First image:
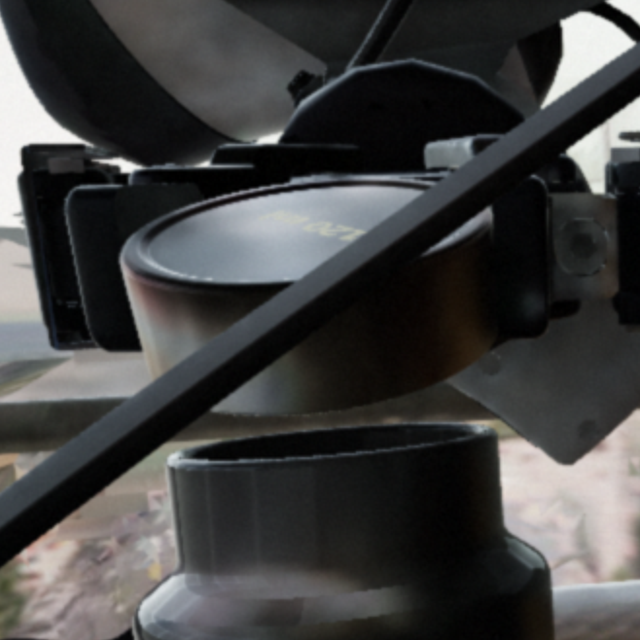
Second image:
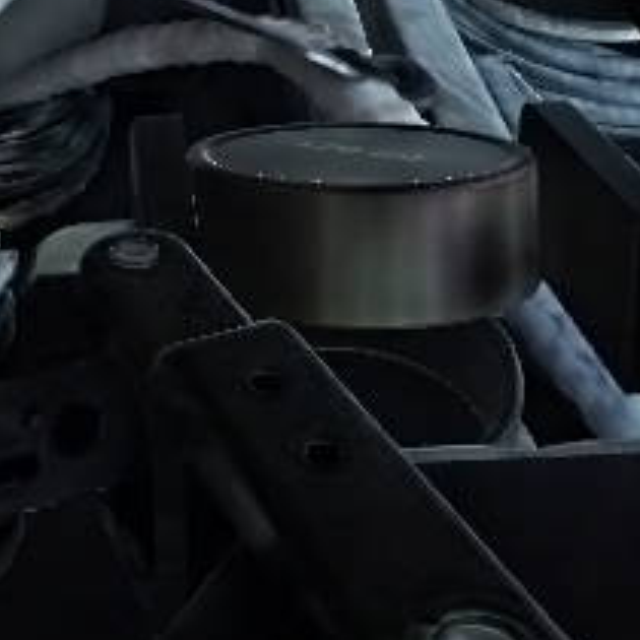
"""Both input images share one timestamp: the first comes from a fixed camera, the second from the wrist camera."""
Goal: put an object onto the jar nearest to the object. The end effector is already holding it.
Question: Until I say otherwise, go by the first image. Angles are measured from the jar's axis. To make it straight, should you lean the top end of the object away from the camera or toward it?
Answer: away
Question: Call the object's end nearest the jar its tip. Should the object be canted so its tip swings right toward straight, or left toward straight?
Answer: Left
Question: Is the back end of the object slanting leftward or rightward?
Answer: It slants leftward.
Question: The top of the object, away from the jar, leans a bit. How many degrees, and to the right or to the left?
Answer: 4° to the left
